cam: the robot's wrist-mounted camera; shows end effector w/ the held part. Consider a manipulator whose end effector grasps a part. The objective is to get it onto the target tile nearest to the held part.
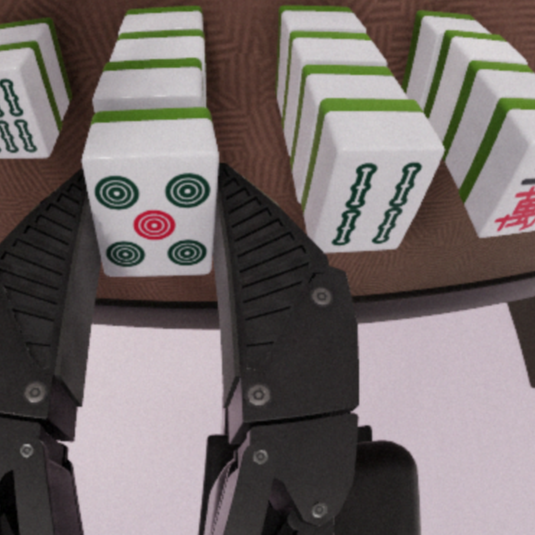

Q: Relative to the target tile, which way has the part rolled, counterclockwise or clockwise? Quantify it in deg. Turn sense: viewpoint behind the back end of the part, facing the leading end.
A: Clockwise, 2 degrees

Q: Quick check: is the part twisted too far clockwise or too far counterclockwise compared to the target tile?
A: clockwise

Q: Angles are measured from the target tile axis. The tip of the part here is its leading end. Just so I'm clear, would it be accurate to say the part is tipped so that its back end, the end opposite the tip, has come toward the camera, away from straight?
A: Yes

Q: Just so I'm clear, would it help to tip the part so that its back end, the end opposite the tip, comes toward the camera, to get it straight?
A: No

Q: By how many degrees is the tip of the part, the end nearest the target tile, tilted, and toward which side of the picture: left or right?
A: 4° to the left

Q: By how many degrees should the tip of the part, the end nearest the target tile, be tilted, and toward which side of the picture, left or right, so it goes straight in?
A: 4° to the right

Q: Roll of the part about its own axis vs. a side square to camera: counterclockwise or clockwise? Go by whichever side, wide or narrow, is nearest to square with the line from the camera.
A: Counterclockwise

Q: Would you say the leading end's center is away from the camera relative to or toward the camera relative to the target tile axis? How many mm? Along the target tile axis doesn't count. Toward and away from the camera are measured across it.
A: Toward, 0.4 mm

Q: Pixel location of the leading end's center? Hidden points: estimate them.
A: [155, 172]

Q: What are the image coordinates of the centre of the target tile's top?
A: [152, 154]

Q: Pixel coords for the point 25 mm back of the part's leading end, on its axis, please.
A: [154, 225]

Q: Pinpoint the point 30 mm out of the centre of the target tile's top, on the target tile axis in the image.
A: [142, 221]

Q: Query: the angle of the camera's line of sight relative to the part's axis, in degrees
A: 38 degrees

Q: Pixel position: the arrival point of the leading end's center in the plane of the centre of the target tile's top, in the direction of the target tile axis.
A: [157, 154]

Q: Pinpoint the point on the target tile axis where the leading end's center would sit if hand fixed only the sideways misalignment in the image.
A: [150, 172]
